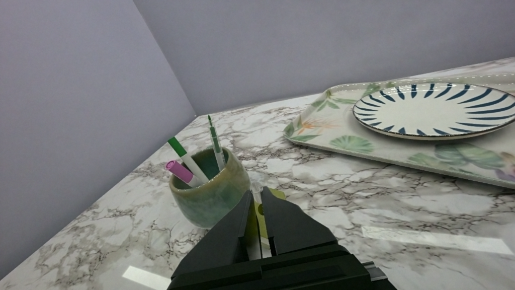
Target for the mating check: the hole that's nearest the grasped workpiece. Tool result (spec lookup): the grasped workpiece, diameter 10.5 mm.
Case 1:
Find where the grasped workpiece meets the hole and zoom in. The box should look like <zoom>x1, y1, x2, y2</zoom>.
<zoom>220, 150, 320, 250</zoom>
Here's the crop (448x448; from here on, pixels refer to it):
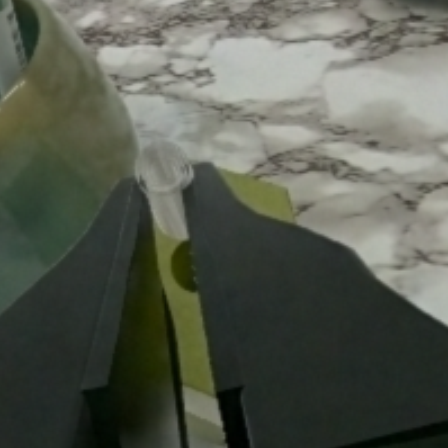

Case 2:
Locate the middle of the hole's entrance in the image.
(198,263)

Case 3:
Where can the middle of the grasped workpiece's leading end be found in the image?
(181,213)

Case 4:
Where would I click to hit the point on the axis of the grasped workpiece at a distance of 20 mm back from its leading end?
(173,194)

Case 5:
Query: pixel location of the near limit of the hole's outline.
(206,291)

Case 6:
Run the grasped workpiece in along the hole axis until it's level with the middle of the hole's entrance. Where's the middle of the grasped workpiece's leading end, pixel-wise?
(199,270)

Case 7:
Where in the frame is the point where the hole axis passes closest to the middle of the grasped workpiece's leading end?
(180,206)

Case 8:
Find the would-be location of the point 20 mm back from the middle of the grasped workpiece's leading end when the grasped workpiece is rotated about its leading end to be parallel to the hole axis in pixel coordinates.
(168,170)

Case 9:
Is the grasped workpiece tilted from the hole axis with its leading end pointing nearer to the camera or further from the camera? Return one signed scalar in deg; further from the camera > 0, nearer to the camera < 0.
13

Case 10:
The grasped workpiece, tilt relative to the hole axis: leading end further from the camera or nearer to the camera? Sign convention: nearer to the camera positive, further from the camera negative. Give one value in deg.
-13

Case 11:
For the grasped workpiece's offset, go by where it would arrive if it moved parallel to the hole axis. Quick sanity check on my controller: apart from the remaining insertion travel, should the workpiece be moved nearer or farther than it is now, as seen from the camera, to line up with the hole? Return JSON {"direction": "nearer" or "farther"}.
{"direction": "farther"}

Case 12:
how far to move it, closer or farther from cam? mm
farther, 1.7 mm
